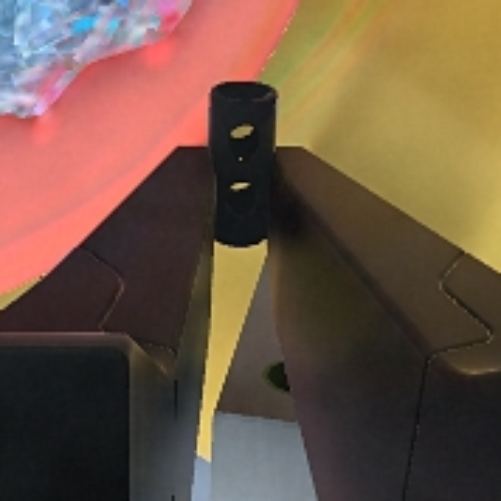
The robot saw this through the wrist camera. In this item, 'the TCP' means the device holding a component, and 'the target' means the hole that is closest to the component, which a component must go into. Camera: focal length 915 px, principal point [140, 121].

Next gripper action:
Swing the component's rear end 10 degrees further from the camera, pivoting on its leading end. Move the component 9.1 mm to the right and 4.5 mm further from the camera. Then slide it straight in.
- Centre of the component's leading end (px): [237, 234]
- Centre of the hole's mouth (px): [303, 377]
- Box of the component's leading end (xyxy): [204, 219, 269, 250]
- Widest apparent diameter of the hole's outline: 72 px
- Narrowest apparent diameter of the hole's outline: 33 px
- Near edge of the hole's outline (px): [304, 395]
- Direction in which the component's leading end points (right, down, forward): [0.00, 0.93, 0.36]
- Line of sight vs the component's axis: 62 degrees
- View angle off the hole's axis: 64 degrees
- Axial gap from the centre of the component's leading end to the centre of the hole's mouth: 20.3 mm
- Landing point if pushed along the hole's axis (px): [231, 387]
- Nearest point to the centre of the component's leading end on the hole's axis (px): [312, 227]
